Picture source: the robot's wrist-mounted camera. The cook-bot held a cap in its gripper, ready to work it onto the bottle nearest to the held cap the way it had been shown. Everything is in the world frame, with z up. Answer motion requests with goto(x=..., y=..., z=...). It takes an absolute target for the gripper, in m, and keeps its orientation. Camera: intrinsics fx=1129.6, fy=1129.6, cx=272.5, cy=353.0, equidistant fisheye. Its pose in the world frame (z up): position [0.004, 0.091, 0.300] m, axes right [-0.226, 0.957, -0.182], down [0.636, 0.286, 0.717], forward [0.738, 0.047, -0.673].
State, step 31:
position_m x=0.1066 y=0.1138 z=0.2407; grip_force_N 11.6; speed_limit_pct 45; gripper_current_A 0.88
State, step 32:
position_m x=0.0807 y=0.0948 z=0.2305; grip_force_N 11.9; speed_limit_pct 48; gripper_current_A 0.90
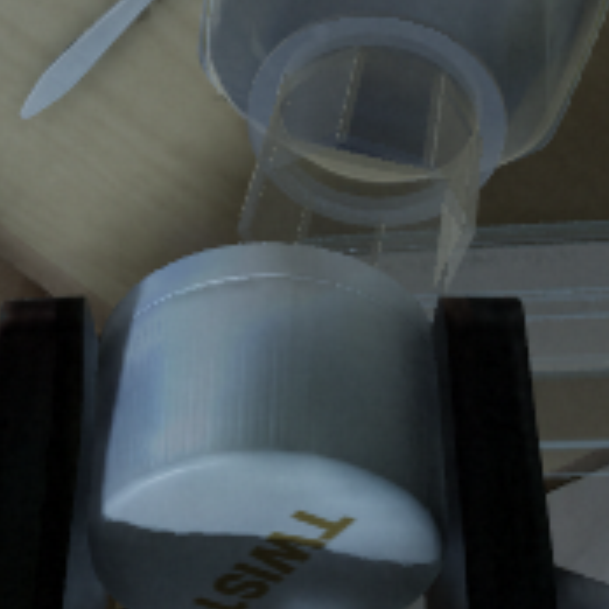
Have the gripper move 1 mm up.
goto(x=0.0807, y=0.0948, z=0.2315)
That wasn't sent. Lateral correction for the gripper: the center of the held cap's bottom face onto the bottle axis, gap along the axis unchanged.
goto(x=0.0829, y=0.1005, z=0.2305)
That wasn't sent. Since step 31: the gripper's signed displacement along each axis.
x=-0.0259 y=-0.0190 z=-0.0102
